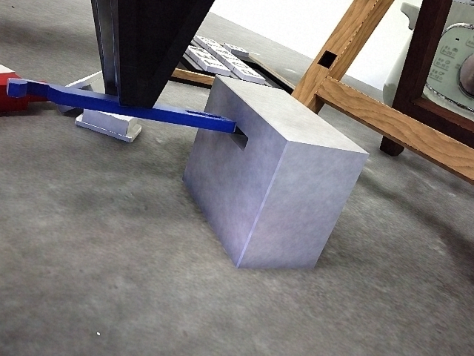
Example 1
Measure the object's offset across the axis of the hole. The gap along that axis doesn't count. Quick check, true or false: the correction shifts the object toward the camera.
True
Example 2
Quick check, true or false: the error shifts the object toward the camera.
False
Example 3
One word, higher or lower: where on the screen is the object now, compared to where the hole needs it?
higher
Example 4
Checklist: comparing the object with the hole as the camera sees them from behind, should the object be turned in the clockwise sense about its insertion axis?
Yes
